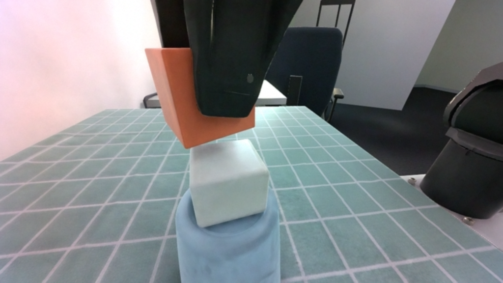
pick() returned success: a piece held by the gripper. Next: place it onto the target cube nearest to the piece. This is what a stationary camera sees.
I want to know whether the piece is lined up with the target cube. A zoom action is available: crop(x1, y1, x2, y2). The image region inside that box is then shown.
crop(130, 60, 330, 260)
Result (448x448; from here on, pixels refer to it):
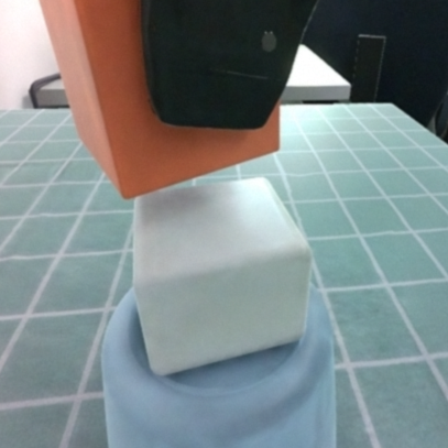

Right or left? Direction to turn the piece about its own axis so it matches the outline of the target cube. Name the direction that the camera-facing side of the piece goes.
left

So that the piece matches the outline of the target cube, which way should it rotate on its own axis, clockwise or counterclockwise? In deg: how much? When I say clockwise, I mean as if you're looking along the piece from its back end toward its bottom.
clockwise, 19 degrees

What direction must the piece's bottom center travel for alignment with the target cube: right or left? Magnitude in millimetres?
right, 7 mm

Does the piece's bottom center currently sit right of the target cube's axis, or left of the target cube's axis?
left

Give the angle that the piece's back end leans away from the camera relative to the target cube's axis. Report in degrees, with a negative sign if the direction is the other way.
0

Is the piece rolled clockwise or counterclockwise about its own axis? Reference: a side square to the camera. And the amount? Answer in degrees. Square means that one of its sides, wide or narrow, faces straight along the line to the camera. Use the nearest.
counterclockwise, 21 degrees

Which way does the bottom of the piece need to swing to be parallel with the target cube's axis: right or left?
left

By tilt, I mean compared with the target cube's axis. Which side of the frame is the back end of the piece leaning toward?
Left

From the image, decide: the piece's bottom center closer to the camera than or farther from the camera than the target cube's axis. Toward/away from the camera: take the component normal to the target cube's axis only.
farther

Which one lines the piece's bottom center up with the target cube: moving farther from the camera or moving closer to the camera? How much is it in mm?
closer, 15 mm

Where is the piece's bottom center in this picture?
[176, 145]

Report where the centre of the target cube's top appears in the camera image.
[215, 216]

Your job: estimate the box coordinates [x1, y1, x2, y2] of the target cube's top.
[133, 173, 315, 284]

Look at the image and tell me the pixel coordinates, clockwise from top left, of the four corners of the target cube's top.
[134, 189], [266, 173], [315, 249], [133, 284]

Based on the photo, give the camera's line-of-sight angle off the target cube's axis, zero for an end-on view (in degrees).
56 degrees

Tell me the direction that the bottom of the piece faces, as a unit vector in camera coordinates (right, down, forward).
[0.00, 0.87, 0.50]

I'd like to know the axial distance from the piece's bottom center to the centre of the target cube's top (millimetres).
11 mm

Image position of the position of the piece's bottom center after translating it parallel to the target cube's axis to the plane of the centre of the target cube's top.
[180, 185]
